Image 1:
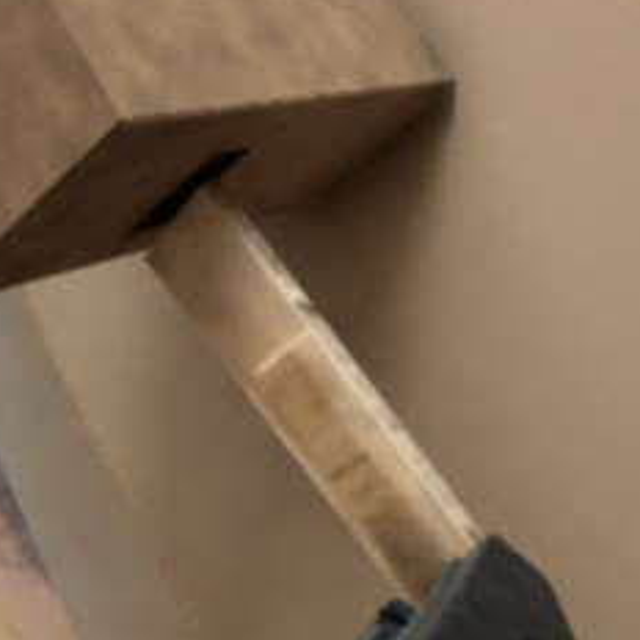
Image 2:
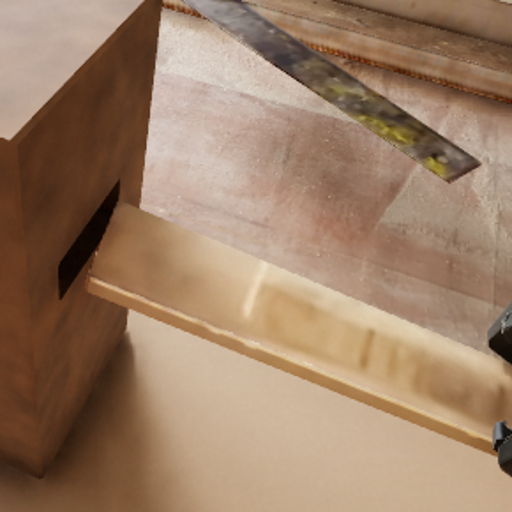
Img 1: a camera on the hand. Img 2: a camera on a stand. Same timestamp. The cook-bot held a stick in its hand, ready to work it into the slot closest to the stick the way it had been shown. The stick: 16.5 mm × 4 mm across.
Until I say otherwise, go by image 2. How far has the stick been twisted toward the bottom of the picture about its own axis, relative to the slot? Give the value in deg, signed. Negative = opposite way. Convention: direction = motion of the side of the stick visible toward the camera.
1

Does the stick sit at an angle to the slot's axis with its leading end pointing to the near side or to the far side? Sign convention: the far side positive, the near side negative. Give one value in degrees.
-7

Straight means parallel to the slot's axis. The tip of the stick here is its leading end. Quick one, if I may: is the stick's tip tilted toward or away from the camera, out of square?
Toward

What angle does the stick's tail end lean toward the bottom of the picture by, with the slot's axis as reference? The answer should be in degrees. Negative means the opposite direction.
1

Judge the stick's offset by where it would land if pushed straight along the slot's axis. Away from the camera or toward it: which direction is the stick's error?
Toward the camera.

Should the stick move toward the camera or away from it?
away

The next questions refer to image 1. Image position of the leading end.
(177, 212)

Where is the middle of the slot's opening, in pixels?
(187, 192)

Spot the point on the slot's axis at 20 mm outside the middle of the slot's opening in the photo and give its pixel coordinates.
(258, 310)

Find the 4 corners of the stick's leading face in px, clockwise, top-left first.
(201, 182), (218, 175), (154, 241), (137, 248)

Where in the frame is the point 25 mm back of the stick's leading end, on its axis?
(285, 352)

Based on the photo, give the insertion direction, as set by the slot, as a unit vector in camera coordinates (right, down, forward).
[-0.54, -0.81, 0.22]

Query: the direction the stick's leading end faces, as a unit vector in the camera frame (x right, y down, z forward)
[-0.63, -0.76, 0.15]

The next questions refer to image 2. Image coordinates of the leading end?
(97, 240)

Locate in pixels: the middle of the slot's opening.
(90, 237)

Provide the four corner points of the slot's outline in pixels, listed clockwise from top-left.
(120, 176), (117, 215), (58, 303), (58, 264)

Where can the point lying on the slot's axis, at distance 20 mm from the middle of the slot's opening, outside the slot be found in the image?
(209, 282)

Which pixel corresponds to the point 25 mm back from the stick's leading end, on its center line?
(250, 301)

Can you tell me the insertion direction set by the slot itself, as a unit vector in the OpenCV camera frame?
[-0.91, -0.34, 0.21]

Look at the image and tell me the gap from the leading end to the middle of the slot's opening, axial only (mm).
2.0

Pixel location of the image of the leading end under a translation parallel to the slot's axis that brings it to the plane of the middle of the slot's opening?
(86, 236)

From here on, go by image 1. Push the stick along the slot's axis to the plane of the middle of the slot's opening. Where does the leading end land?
(170, 201)
